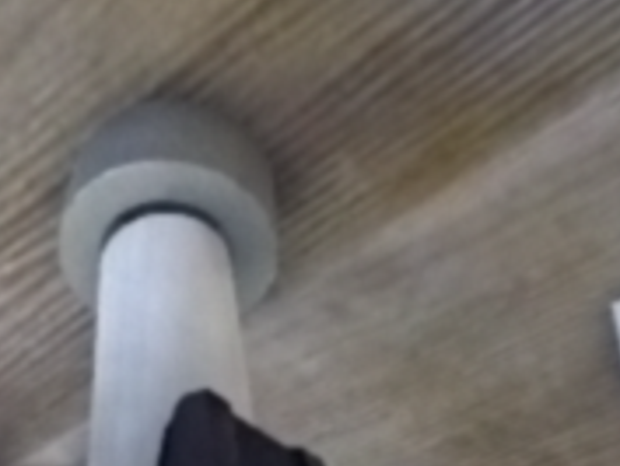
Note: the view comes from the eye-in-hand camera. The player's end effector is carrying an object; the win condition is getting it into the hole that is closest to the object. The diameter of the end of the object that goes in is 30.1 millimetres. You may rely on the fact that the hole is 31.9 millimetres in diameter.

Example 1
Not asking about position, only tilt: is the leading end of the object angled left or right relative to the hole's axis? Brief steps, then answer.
Leading end at [165, 267]
30 mm back along its center line: [169, 354]
If it were straight, that would be at [156, 358]
The difference has a component of 12.1 px right
At about 4.87 px/mm, that's 12.1 / 4.87 = 2.5 mm
Its back end leans asin(2.5 / 30) = 5° that way, so its leading end points left
Answer: left
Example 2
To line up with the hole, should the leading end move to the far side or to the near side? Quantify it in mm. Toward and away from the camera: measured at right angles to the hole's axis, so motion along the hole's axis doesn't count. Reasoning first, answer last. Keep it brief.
Leading end at [165, 267], hole at [166, 256]
Gap along the axis ≈ 4.1 mm
Pushed straight in, it lands at [166, 256]
Its miss has a component of 0.2 px to the far side
Scale that way ≈ 3.32 px/mm
Offset = 0.2 / 3.32 = 0.1 mm
Answer: near side, 0.1 mm
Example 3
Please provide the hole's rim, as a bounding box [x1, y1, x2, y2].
[99, 200, 233, 307]
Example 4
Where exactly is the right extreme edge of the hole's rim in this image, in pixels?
[233, 262]
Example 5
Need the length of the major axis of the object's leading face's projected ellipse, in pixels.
128 px
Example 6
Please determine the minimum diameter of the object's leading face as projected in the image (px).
103 px
